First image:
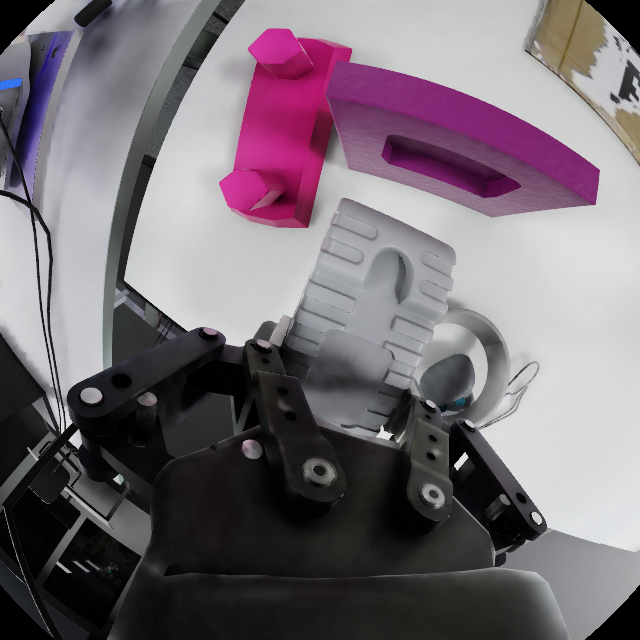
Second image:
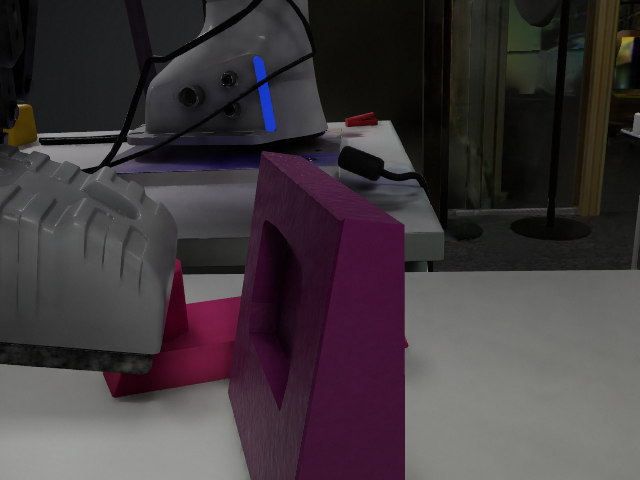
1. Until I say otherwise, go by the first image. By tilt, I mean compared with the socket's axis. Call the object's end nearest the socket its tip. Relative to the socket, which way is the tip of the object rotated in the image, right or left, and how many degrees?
Right, 7 degrees
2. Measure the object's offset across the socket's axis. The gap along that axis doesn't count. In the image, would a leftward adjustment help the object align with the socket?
No
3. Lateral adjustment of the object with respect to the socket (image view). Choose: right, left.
Right
